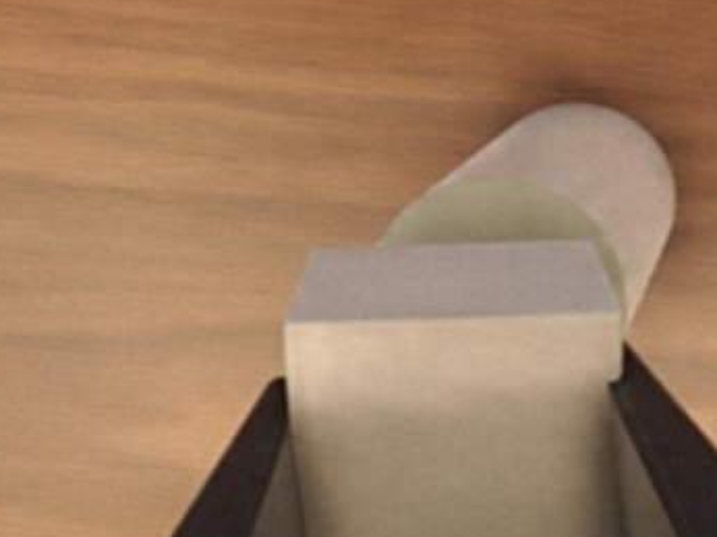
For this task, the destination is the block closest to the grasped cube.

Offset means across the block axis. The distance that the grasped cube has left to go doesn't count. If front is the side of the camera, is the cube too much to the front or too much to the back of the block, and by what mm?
Too much to the back, 3 mm.

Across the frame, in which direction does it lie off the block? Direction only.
left

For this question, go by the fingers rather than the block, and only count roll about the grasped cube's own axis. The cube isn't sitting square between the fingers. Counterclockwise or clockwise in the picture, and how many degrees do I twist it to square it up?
Counterclockwise, 5°

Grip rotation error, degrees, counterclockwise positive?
-5°

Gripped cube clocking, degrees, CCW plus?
-5°

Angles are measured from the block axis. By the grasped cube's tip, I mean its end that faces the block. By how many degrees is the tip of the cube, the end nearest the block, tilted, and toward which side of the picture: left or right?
4° to the left

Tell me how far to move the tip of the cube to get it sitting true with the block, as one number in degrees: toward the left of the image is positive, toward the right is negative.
-4°

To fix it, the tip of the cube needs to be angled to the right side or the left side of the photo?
It needs to be angled to the right side.
